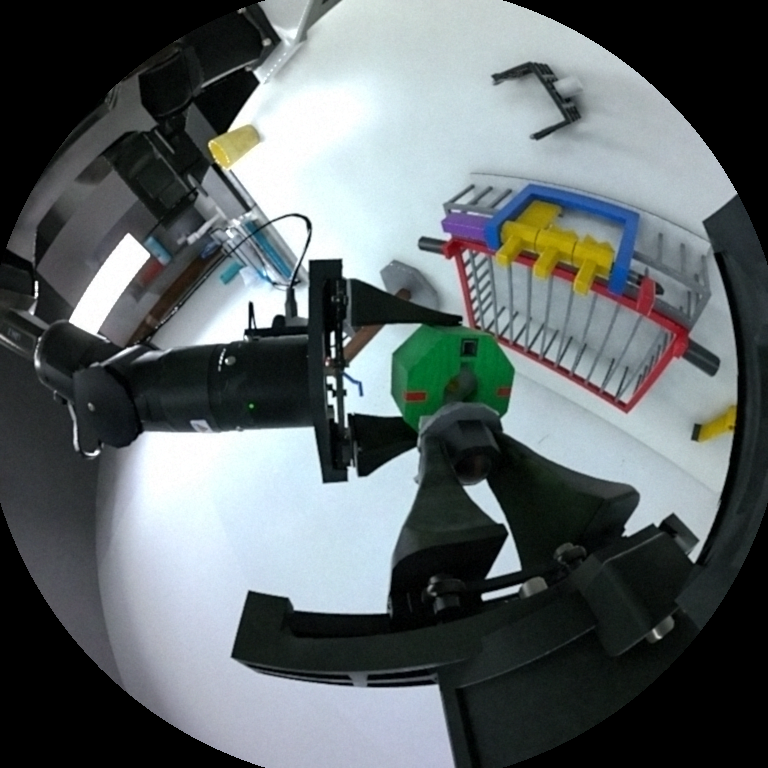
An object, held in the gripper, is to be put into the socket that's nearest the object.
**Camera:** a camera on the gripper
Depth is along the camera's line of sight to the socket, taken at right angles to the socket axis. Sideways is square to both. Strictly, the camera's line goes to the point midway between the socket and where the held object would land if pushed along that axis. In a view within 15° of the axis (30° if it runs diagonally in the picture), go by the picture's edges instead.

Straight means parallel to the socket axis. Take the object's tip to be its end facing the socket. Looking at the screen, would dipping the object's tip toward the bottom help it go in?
Yes

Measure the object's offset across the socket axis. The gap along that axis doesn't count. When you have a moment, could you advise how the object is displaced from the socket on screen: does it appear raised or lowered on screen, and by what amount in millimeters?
Lowered, 12.9 mm

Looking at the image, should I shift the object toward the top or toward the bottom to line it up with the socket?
Shift it toward the top of the image.

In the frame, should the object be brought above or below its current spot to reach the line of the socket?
Above

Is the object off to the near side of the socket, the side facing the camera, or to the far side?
near

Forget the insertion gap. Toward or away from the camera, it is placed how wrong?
Too much toward the camera

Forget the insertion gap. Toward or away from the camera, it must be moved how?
Away from the camera
